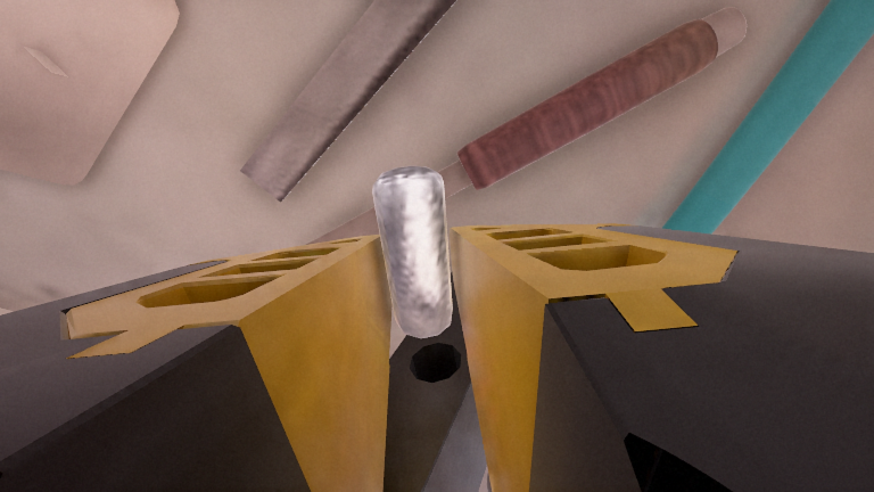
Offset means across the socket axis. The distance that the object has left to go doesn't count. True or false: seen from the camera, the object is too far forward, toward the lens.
True
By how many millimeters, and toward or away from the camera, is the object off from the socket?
5.2 mm toward the camera.
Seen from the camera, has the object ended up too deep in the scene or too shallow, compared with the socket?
Too shallow
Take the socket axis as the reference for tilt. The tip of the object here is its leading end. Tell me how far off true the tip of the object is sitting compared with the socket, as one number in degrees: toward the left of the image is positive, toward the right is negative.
4°
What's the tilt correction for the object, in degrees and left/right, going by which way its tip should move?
4° right
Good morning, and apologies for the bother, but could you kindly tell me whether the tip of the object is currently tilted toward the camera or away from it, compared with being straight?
Away
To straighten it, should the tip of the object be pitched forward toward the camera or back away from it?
The tip should be pitched forward toward the camera.
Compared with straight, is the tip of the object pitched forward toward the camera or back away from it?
The tip is pitched back away from the camera.
